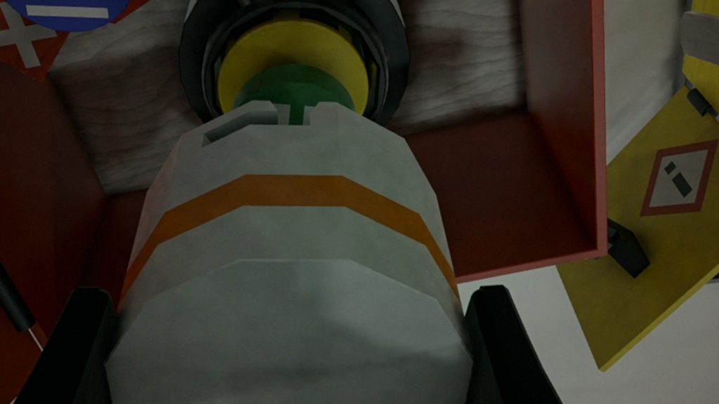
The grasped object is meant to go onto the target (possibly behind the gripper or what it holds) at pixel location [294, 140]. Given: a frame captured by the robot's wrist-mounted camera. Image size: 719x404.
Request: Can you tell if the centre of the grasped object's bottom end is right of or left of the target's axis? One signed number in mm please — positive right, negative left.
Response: -0.4
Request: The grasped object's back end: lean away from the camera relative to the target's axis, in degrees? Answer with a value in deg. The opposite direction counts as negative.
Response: +1
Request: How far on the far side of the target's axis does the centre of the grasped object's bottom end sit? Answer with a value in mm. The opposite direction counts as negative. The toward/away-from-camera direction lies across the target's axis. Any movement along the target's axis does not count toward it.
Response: +1.6
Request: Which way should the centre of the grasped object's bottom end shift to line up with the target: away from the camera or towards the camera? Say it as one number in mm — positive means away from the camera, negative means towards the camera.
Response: -1.6
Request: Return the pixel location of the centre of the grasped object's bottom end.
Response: (293, 222)
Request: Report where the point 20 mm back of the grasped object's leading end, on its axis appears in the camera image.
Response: (292, 284)
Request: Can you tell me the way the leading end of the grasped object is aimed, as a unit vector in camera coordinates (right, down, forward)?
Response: [-0.06, -0.60, 0.80]
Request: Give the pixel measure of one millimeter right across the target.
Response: 4.0
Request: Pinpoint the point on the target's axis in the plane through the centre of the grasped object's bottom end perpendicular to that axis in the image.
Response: (295, 217)
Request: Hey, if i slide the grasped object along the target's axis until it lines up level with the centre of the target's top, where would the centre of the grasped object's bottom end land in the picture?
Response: (292, 145)
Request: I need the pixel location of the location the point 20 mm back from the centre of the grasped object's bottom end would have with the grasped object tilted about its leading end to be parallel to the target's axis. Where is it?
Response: (293, 283)
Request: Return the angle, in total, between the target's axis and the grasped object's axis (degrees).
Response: 1
